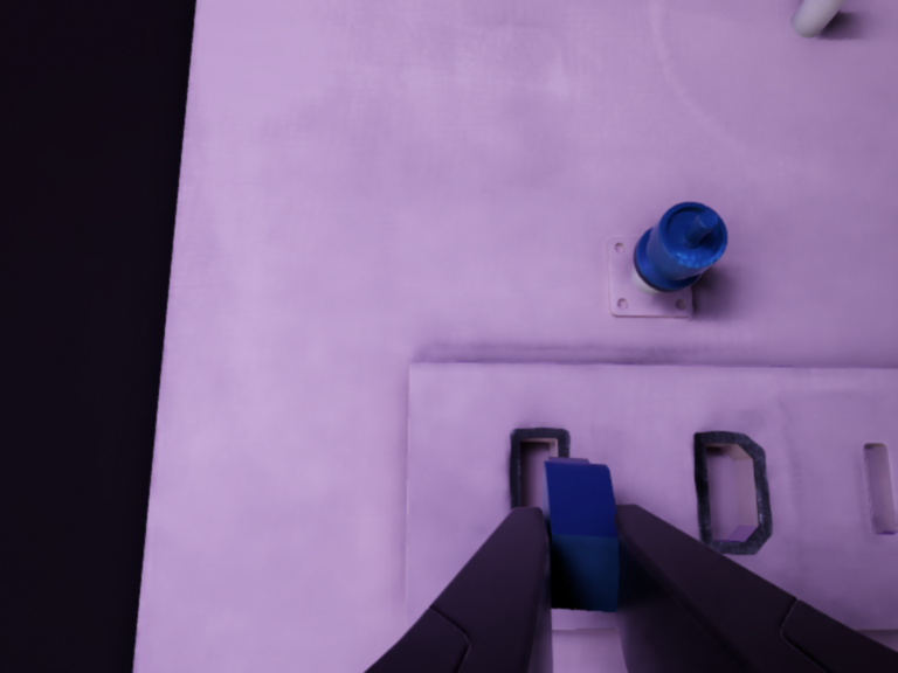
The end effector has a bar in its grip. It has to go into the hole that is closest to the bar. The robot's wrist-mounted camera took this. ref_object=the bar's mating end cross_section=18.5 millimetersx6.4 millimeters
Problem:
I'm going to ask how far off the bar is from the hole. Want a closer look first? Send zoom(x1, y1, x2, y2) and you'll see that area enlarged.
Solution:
zoom(430, 410, 680, 660)
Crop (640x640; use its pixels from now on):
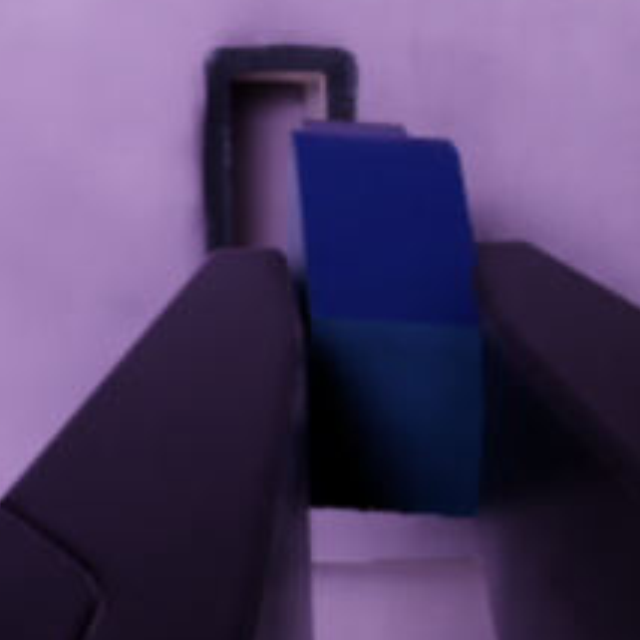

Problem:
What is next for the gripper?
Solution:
Tilt the bar's rear end 6° right and 16° up in the image, pivoting on its leading end. Roll it 3° counterclockwise, as seen from its rear end. Move the bar 0.8 mm left and 4.2 mm up in the image. Then guide it straight in.

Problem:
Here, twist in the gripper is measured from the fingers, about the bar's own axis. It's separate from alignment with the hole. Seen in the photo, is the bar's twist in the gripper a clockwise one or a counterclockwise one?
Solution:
It's a clockwise twist.

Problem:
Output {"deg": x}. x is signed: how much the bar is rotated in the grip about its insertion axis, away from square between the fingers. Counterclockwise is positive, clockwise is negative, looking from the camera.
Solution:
{"deg": -6}

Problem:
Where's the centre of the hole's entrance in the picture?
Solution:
(281,202)

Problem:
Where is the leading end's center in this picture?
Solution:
(344,265)

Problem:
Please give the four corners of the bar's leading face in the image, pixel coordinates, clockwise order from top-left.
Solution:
(301,118), (403,124), (386,411), (285,404)

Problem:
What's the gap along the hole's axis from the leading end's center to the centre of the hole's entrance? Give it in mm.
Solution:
Can't tell exactly from nearly end-on: probably 16 to 31 mm. A side view would settle it.

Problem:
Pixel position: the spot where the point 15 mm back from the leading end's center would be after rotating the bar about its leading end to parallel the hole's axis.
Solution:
(397,268)

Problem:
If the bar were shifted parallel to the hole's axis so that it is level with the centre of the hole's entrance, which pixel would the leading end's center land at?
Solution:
(294,261)
